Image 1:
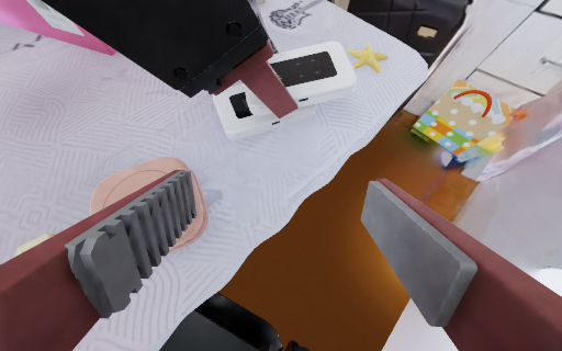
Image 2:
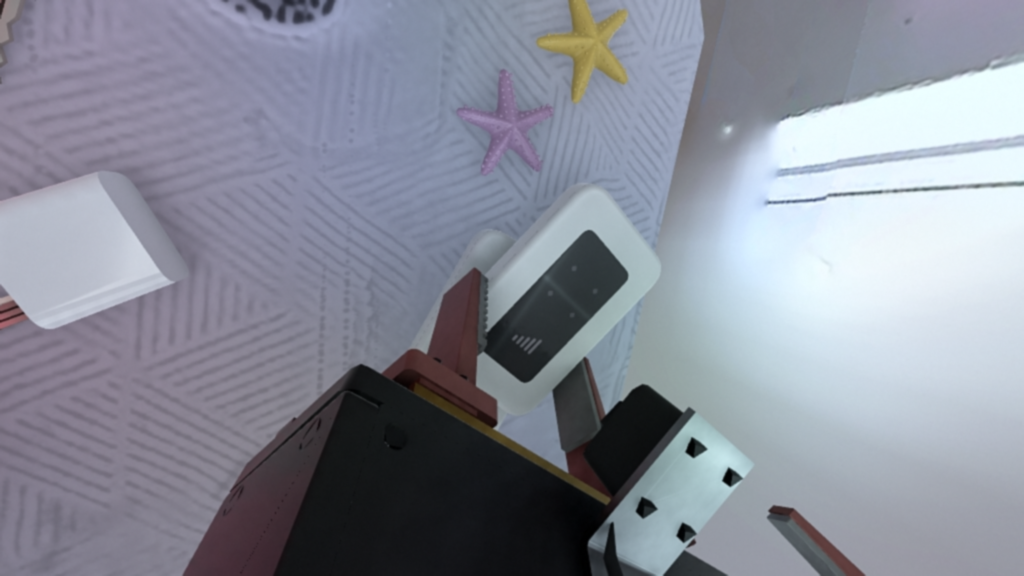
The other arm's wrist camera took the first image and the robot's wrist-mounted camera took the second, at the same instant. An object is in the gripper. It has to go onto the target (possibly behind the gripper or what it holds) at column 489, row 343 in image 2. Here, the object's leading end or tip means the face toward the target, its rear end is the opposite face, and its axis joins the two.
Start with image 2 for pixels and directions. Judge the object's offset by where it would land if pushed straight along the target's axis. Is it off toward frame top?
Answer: Yes
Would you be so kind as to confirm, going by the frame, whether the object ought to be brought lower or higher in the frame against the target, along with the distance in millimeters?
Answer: Lower, 22.6 mm
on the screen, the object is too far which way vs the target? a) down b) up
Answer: b
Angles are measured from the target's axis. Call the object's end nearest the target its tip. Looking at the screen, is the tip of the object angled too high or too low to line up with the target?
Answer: Too high
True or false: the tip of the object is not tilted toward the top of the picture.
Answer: False
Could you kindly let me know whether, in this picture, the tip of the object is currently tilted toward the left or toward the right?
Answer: The tip is tilted toward the right.
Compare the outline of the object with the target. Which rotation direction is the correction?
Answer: Counterclockwise
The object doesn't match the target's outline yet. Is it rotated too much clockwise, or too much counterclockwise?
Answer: It's rotated too much clockwise.
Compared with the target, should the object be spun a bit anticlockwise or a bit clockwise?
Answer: anticlockwise
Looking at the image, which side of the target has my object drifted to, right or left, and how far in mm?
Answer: Right, 22.0 mm
